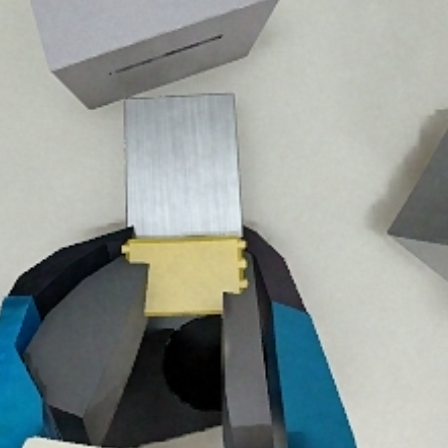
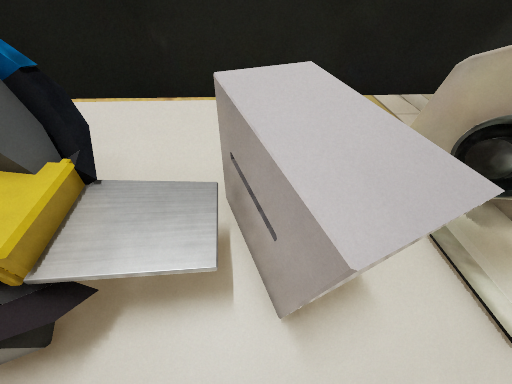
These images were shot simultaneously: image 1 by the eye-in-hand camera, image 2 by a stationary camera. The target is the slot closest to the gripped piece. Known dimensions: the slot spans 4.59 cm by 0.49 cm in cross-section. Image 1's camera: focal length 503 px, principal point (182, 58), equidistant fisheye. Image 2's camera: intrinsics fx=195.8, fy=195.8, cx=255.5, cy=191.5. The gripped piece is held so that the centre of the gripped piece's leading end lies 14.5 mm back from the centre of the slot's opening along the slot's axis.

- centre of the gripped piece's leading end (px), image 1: (179, 96)
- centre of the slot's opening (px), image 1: (166, 55)
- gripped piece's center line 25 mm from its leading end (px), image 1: (181, 157)
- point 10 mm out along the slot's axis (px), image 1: (175, 79)
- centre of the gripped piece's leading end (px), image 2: (218, 218)
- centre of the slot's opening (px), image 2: (249, 190)
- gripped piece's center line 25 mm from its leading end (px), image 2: (155, 220)
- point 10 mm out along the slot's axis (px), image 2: (226, 198)
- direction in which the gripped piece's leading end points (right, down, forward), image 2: [0.98, 0.01, 0.20]
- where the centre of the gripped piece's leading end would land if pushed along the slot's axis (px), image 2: (249, 208)
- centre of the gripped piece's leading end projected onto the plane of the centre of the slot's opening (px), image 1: (167, 62)

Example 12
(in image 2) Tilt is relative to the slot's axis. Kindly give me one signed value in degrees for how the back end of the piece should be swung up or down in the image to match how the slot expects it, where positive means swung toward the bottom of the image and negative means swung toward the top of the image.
+18.0°

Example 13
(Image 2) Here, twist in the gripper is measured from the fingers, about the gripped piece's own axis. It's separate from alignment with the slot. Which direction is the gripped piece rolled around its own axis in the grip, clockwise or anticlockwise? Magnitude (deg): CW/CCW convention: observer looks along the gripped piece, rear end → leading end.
0.0 degrees

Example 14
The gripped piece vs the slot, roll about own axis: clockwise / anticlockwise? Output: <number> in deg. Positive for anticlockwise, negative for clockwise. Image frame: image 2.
3.9

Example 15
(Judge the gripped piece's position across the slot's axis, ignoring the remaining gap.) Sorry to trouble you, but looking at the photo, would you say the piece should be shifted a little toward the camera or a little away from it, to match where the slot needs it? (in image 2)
toward

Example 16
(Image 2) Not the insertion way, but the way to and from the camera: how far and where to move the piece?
10 mm closer to the camera

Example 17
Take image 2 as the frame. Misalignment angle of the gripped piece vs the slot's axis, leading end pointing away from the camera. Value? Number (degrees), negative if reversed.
-4.6
